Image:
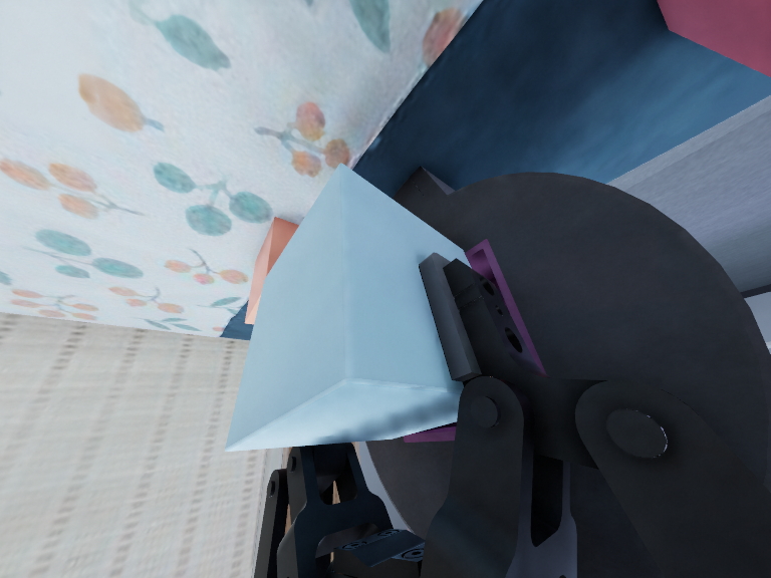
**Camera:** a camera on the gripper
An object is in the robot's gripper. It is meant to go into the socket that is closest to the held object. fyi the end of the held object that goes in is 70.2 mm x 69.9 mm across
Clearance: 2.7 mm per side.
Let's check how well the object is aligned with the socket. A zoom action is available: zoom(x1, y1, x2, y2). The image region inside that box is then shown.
zoom(220, 148, 650, 578)
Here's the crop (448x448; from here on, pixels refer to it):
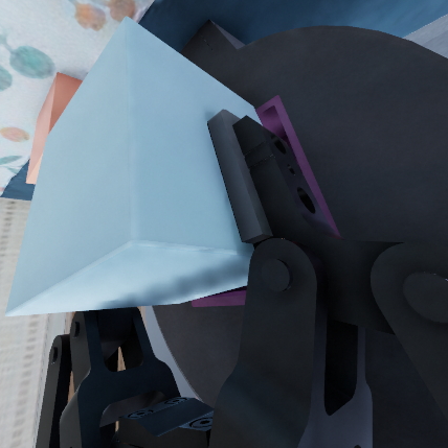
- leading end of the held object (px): (217, 203)
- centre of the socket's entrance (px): (233, 206)
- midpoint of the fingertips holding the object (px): (161, 178)
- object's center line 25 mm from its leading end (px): (177, 192)
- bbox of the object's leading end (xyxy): [163, 105, 330, 303]
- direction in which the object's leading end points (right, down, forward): [0.76, 0.31, 0.57]
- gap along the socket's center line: 12 mm
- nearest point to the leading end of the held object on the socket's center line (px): (216, 204)
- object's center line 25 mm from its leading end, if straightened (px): (175, 198)
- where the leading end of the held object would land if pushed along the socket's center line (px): (233, 205)

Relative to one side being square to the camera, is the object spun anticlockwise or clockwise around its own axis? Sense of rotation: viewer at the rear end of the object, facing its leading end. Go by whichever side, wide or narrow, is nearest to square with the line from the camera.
anticlockwise

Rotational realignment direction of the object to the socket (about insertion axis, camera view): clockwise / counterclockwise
clockwise

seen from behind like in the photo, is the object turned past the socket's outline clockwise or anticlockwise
anticlockwise

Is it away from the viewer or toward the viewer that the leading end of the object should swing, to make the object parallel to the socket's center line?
toward

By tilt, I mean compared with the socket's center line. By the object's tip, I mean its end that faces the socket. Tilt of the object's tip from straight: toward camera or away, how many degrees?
Away, 2.0°
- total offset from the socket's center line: 1 mm
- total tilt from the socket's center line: 6.1°
